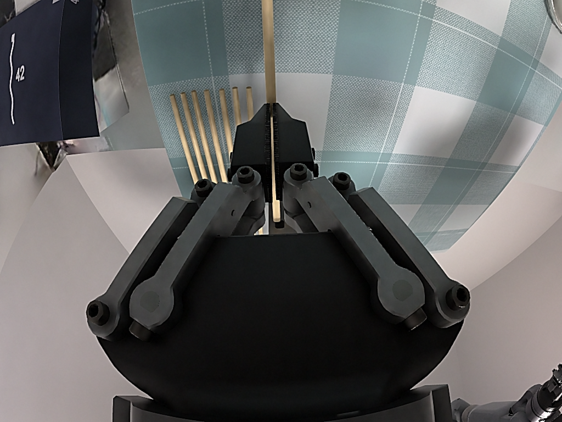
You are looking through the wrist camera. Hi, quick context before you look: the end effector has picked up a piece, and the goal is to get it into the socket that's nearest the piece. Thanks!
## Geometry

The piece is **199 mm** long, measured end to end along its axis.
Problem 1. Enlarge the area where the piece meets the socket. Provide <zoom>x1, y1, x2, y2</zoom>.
<zoom>240, 160, 340, 260</zoom>
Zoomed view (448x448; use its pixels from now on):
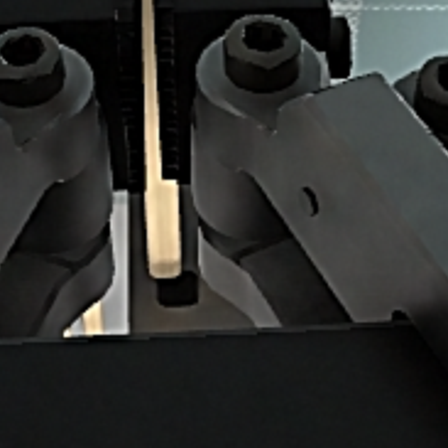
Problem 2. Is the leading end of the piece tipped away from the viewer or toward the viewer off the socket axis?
toward
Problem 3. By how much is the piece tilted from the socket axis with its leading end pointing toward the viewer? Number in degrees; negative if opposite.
3.3
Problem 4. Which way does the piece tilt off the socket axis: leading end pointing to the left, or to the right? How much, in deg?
right, 1.2 degrees
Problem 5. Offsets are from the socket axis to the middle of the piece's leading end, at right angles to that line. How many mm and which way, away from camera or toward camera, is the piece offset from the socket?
3.3 mm away from the camera.
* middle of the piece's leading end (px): (164, 267)
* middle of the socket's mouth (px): (177, 288)
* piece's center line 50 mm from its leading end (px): (154, 49)
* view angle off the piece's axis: 39.4 degrees
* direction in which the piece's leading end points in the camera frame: [0.02, 0.66, 0.75]
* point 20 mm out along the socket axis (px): (177, 218)
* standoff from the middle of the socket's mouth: 1.8 mm
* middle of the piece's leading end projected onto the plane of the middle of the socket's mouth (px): (165, 273)
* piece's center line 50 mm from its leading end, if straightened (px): (161, 62)
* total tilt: 3.5 degrees
